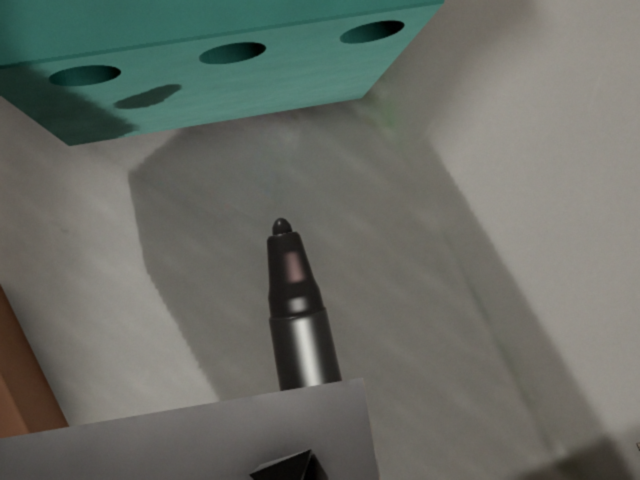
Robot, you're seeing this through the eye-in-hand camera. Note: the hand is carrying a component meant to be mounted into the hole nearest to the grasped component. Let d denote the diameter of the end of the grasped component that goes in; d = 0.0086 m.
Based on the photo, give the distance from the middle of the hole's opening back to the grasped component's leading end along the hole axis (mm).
30.7 mm
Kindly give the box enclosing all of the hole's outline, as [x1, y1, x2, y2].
[198, 42, 265, 64]
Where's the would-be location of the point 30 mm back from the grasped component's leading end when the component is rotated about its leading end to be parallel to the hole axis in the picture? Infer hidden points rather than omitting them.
[311, 380]
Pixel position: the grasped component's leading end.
[279, 217]
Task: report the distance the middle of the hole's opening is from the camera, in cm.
13.3 cm
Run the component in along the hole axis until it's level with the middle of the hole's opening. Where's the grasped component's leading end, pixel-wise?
[247, 51]
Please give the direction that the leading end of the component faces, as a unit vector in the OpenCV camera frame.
[-0.18, -0.98, -0.03]
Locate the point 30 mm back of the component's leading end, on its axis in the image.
[310, 379]
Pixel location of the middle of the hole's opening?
[232, 53]
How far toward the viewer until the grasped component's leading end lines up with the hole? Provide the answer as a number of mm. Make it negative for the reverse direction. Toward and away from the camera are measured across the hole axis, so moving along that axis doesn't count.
0.2
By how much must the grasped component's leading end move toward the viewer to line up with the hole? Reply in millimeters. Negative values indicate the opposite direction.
0.2
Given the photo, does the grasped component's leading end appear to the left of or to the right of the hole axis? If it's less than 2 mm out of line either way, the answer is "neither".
right
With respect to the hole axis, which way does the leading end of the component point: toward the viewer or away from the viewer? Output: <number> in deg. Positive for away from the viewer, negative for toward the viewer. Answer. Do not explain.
-2
